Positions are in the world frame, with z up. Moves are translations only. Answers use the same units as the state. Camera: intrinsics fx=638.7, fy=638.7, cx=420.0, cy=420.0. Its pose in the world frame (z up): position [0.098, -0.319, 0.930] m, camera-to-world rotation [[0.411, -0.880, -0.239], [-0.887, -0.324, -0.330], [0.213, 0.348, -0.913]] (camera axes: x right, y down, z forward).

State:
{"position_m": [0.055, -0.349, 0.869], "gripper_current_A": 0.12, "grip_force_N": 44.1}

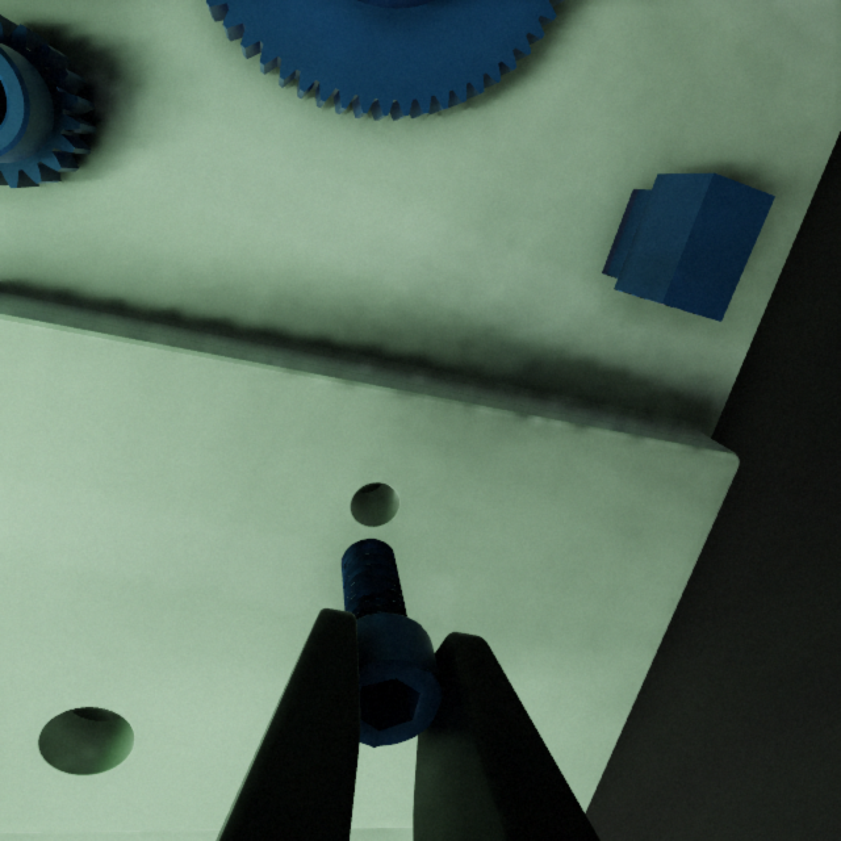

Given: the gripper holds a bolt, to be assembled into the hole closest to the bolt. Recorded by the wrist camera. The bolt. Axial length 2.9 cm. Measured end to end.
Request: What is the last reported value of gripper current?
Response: 0.12 A
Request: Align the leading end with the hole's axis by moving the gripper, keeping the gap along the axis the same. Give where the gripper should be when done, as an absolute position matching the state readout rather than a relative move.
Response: [0.054, -0.354, 0.869]
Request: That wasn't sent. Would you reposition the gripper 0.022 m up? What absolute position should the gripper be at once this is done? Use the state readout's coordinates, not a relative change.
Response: [0.055, -0.349, 0.891]
